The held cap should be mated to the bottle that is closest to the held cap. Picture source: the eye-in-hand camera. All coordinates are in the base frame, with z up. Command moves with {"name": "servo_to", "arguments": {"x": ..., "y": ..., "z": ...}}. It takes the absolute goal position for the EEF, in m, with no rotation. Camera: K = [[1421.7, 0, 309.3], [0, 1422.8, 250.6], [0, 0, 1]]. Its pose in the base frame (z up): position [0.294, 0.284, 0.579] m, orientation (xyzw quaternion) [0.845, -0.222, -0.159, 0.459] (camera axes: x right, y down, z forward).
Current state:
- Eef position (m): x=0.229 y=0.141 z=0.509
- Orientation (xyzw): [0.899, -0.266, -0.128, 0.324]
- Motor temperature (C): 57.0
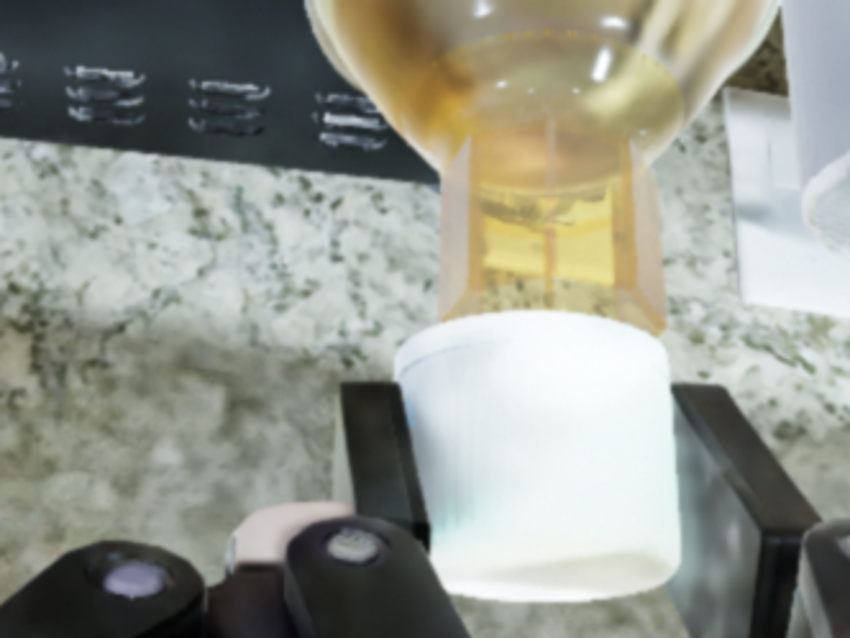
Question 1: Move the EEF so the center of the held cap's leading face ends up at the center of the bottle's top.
{"name": "servo_to", "arguments": {"x": 0.231, "y": 0.140, "z": 0.504}}

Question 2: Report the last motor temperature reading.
57.0 C
